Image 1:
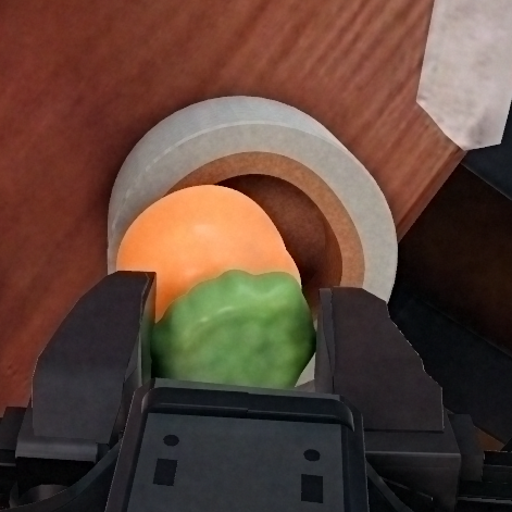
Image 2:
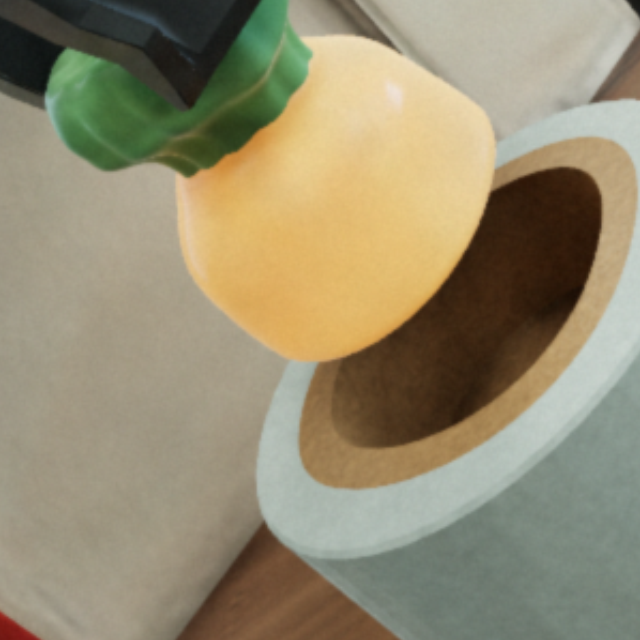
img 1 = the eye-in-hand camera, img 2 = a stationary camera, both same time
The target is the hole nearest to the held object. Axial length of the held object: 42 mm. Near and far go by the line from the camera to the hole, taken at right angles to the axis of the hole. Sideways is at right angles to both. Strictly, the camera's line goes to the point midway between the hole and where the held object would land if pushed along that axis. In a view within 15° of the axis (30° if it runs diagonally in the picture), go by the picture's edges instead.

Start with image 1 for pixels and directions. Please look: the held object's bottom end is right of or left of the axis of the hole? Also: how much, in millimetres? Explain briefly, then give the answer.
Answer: Leading end at (202, 264), hole at (251, 262)
Gap along the axis ≈ 8.3 mm
Pushed straight in, it lands at (199, 252)
Its miss has a component of 46.4 px left
Scale that way ≈ 4.34 px/mm
Offset = 46.4 / 4.34 = 10.7 mm
So: 10.7 mm left
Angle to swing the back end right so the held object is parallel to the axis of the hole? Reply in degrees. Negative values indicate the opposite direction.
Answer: -2
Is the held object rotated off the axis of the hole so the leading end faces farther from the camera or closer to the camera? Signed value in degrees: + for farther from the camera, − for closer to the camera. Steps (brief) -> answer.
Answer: If it were straight, the held object would be seen about 20° from end-on
It's seen about 28° from end-on
Its back end leans 28 - 20 = 8° farther from the camera, so its leading end points closer to the camera
So: -8
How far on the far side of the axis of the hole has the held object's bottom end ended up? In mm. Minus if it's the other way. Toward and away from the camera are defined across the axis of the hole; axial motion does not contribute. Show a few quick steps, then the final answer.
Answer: Image 1: leading end at (202, 264), hole at (251, 262)
Image 2: leading end at (386, 231), hole at (465, 299)
Let g be the gap along the axis, d the offset away from image 1's camera, and s the offset to the right in image 1
s ≈ -10.7 mm
In image 1 it looks -3.5 mm out along the axis: 0.36 g + 0.93 d + 0.06 s = -3.5
In image 2 it looks 13.0 mm out along the axis: 0.89 g - 0.26 d - 0.37 s = 13.0
Solving: g = 8.3 mm, d = -6.3 mm
So: -6.3
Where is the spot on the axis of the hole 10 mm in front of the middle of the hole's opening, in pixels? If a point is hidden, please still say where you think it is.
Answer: (257, 277)
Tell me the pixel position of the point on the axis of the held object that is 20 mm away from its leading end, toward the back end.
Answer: (218, 307)
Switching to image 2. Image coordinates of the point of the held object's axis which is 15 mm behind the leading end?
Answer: (300, 160)
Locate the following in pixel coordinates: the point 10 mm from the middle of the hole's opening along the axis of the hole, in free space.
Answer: (410, 244)
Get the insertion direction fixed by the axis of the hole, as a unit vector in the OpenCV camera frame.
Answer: [0.61, 0.69, 0.38]
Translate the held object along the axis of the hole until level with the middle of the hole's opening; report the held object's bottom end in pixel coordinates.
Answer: (428, 274)
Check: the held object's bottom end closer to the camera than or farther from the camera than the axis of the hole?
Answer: Farther
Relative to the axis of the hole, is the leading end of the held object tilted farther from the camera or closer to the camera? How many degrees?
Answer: 6° farther
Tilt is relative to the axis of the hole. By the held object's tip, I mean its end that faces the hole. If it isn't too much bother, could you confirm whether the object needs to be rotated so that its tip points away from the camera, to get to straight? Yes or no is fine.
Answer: No
